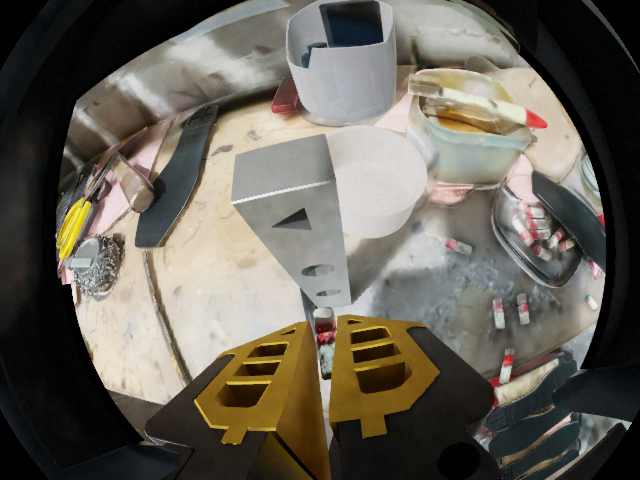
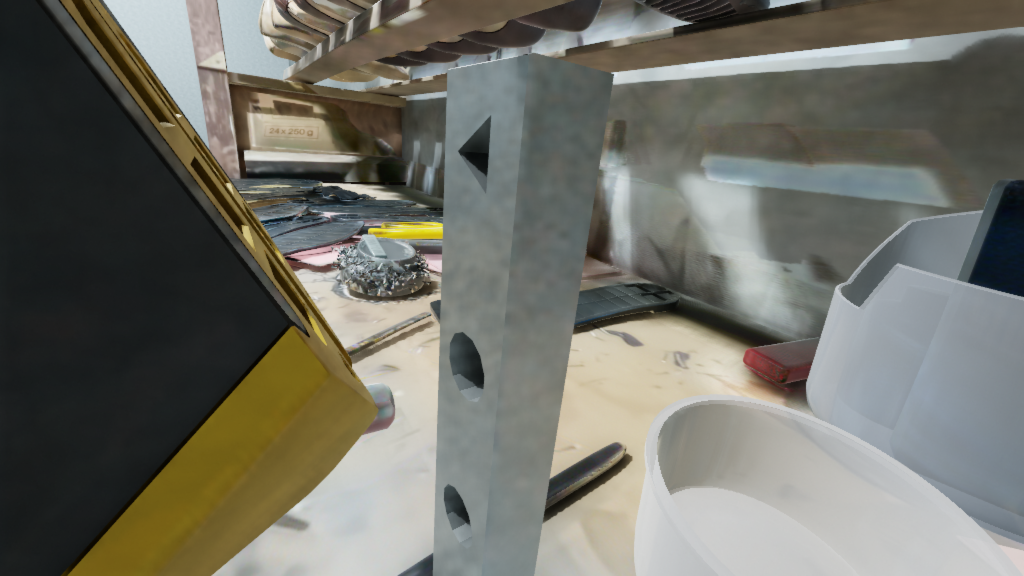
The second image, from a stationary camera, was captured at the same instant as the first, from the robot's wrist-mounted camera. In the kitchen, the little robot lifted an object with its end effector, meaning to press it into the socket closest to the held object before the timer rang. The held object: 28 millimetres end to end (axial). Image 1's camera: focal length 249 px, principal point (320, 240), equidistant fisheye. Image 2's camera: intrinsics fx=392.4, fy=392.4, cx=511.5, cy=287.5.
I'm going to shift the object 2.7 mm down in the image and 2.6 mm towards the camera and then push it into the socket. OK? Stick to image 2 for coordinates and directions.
No. That move goes the wrong way. Swing the object's rear end 4° down in the image and 3° away from the camera, pivoting on its leading end. Shift the object 2.7 mm up in the image and 2.6 mm towards the camera. Then slide it straight in.
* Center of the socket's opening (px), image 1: (318, 270)
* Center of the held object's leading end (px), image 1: (323, 309)
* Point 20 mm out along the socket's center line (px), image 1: (325, 318)
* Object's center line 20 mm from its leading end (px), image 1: (330, 358)
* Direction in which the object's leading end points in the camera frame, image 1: [-0.12, -0.85, 0.52]
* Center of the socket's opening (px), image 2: (465, 366)
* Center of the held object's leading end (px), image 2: (388, 404)
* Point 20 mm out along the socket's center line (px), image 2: (363, 395)
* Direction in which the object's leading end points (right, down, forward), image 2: [0.80, -0.05, 0.60]
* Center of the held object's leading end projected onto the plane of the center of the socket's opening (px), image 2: (463, 381)
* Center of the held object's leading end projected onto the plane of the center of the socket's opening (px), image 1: (318, 273)
